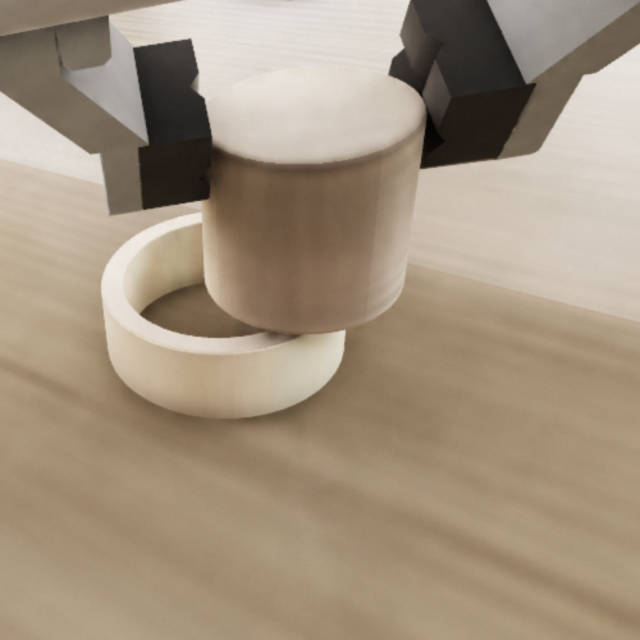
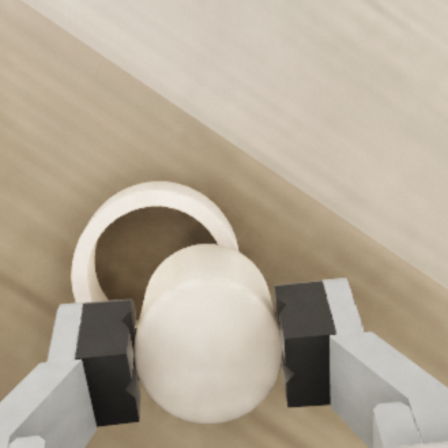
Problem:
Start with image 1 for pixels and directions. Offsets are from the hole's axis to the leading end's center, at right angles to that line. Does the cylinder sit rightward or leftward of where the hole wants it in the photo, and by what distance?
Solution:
Rightward, 12.5 mm
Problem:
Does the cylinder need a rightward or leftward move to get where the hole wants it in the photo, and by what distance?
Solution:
Leftward, 12.5 mm
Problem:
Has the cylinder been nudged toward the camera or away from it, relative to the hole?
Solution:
Toward it
